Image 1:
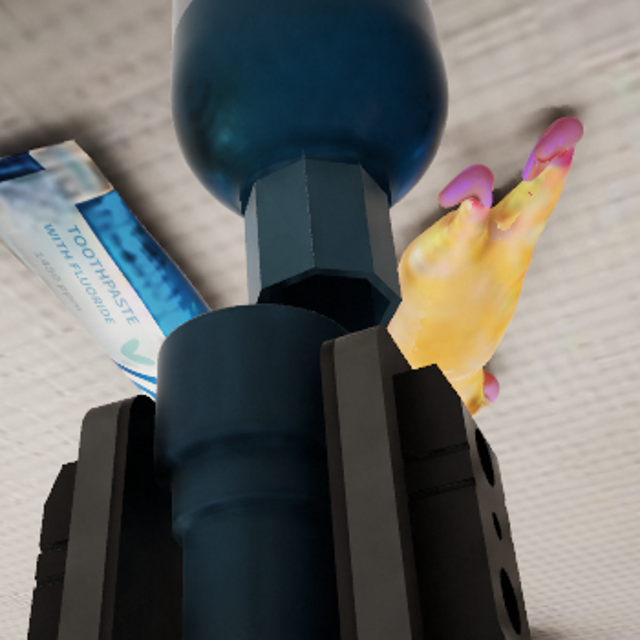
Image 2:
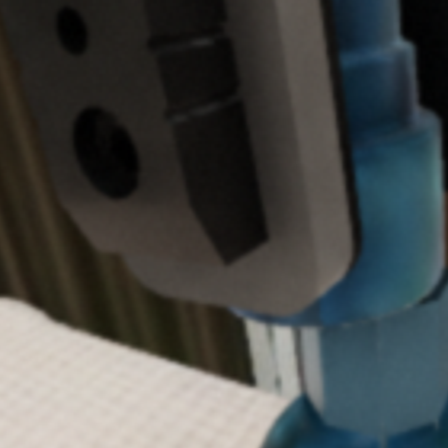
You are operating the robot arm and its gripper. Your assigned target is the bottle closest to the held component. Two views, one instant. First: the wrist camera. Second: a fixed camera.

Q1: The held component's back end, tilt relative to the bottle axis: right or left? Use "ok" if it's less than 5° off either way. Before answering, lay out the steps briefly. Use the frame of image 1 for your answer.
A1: Leading end at (257, 354)
30 mm back along its center line: (272, 588)
If it were straight, that would be at (267, 589)
The difference has a component of 5.5 px right
At about 9.18 px/mm, that's 5.5 / 9.18 = 0.6 mm
Its back end leans asin(0.6 / 30) = 1° that way, so its leading end points left
Answer: ok

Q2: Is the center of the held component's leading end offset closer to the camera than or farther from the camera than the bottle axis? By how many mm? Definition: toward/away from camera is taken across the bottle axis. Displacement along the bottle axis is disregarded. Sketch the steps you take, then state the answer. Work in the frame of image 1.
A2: Image 1: leading end at (257, 354), bottle at (324, 311)
Image 2: leading end at (327, 276), bottle at (373, 274)
Let g be the gap along the axis, d the offset away from image 1's camera, and s the offset to the right in image 1
s ≈ -8.6 mm
In image 1 it looks 4.6 mm out along the axis: 0.84 g + 0.55 d + 0.02 s = 4.6
In image 2 it looks 0.0 mm out along the axis: 0.9 g - 0.35 d + 0.28 s = 0.0
Solving: g = 3.8 mm, d = 2.9 mm
Answer: Farther, 2.9 mm
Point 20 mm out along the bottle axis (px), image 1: (336, 458)
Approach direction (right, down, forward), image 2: [0.10, 0.91, 0.41]
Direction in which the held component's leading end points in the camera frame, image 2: [0.09, 0.92, 0.39]
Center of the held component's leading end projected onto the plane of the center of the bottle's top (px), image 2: (330, 307)
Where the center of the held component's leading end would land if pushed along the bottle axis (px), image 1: (256, 328)

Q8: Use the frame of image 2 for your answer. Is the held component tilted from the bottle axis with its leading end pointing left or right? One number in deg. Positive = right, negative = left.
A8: -1
